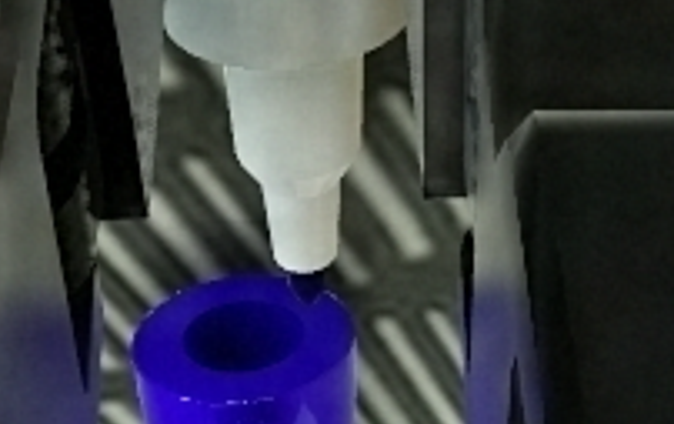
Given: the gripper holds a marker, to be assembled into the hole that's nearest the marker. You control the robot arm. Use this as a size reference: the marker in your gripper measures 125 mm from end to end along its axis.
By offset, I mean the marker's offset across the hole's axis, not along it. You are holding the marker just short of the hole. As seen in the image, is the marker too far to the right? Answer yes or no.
Yes
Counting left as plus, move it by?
6.8 mm
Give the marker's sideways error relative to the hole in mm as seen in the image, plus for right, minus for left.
+6.8 mm
